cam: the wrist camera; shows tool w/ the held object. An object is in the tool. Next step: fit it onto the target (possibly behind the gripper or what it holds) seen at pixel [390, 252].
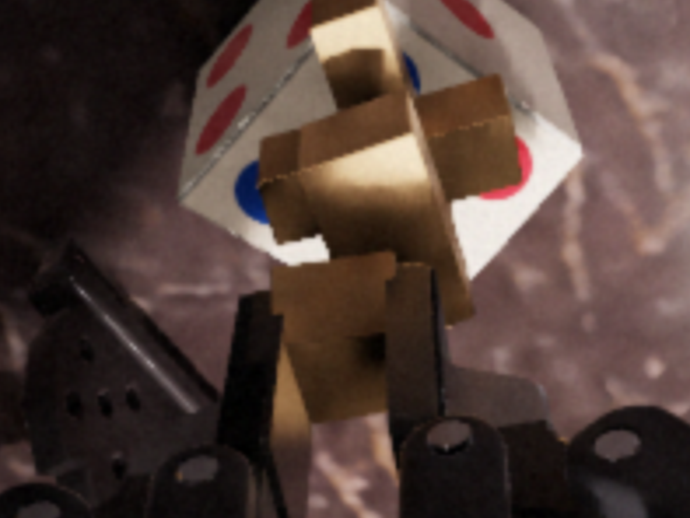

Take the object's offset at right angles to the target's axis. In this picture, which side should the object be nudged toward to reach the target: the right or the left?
It should be nudged toward the right.
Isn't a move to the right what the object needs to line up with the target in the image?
Yes
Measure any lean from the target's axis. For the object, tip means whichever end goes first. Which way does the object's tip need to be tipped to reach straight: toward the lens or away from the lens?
Away from the lens, by 15°.
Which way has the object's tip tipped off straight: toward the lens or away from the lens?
Toward the lens, by 15°.
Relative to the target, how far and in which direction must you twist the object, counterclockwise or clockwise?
Twist it 4° counterclockwise.
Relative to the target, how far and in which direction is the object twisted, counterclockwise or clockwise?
It's twisted 4° clockwise.
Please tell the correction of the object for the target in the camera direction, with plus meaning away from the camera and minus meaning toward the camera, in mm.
-3.8 mm
